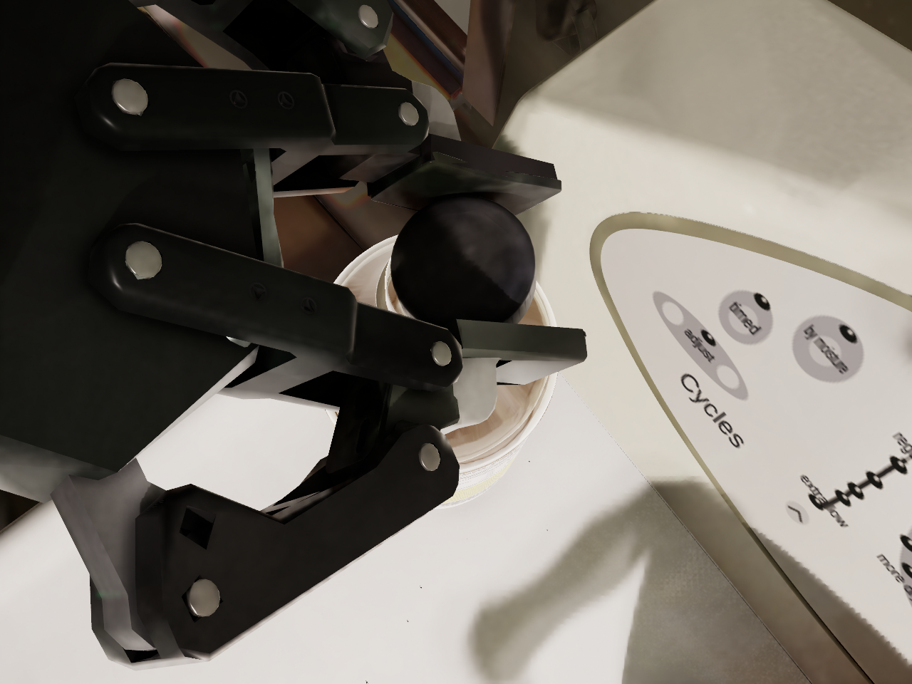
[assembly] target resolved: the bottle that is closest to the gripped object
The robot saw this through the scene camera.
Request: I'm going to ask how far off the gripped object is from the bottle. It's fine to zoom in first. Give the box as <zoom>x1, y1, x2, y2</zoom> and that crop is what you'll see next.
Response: <zoom>310, 180, 580, 450</zoom>
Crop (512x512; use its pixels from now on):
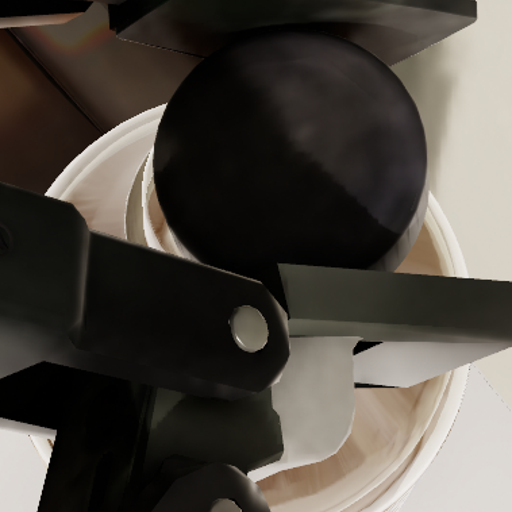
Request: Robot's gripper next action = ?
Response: Swing the gripped object's back end 6° right and 3° to the far side, pivoting on its bottom. Move the gripped object 5.5 mm left and 1.0 mm to the far side. Then push it straight on.
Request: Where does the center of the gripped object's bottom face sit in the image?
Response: x=295, y=184
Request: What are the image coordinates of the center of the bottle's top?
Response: x=247, y=187
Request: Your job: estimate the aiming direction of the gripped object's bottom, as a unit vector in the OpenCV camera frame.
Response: [0.07, 0.21, 0.97]
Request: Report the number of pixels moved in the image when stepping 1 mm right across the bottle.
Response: 8.6
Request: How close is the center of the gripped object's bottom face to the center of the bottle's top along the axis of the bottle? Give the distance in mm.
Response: 5.8 mm
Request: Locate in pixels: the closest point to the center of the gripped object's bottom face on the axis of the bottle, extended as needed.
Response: x=248, y=171
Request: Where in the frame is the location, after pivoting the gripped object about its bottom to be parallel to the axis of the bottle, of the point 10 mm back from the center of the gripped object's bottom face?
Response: x=299, y=156
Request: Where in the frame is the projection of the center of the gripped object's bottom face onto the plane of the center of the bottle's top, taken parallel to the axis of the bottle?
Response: x=293, y=200
